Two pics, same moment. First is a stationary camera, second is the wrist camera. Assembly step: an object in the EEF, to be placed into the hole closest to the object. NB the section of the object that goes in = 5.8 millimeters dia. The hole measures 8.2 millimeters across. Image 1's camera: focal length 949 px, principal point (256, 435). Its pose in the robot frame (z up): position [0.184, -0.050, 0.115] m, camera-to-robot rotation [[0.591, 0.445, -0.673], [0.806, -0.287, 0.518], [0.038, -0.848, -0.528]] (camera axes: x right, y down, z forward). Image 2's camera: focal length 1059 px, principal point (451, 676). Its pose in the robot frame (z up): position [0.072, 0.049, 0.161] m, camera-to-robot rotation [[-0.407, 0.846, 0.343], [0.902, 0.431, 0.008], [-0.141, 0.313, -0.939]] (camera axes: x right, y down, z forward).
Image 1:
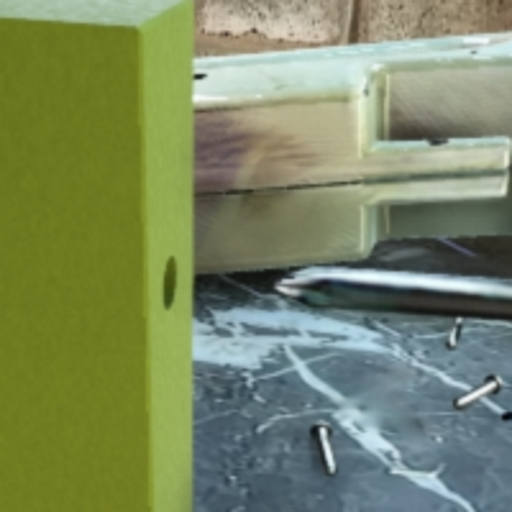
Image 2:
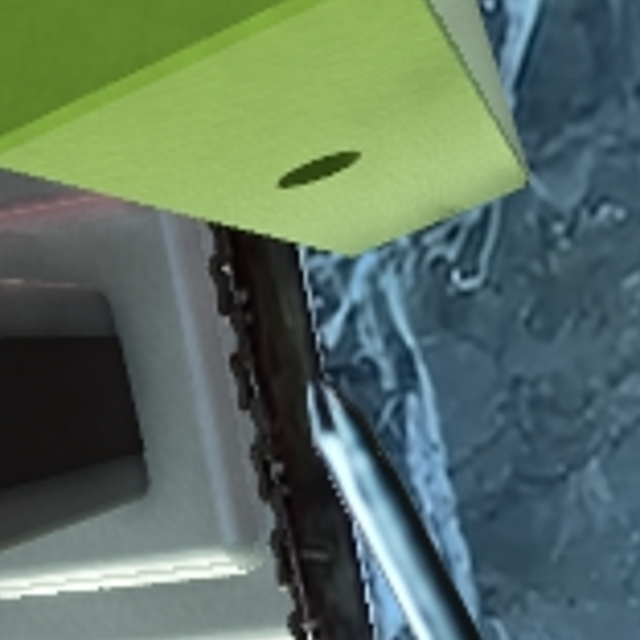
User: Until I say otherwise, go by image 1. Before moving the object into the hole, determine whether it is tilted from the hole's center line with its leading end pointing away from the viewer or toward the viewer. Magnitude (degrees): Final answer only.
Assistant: toward, 7.2 deg
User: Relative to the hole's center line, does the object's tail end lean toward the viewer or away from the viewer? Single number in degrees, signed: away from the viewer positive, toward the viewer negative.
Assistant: 7.2
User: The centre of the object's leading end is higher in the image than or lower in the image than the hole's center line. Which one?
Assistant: higher
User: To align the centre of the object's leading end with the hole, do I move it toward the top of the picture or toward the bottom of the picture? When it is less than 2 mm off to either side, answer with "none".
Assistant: none
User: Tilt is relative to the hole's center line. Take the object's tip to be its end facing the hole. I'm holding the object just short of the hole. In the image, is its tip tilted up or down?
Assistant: Down
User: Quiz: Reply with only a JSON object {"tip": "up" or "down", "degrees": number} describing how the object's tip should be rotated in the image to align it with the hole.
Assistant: {"tip": "up", "degrees": 1.9}
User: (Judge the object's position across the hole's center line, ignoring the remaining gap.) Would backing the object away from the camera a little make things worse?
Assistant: No
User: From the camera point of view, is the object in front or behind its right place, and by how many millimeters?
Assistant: In front, 7.3 mm
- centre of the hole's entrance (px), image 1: (169, 283)
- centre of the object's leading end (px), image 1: (274, 284)
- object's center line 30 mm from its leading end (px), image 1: (489, 299)
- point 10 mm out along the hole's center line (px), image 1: (235, 290)
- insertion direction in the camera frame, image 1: [-0.98, -0.12, 0.12]
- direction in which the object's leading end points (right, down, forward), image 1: [-1.00, -0.07, 0.00]
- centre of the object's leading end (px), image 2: (312, 376)
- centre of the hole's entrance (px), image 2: (319, 169)
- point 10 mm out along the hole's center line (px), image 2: (358, 281)
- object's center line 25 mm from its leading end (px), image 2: (437, 616)
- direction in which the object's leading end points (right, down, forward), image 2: [-0.45, -0.86, -0.24]
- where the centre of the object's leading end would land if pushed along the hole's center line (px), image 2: (243, 190)
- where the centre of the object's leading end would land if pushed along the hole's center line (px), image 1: (158, 272)
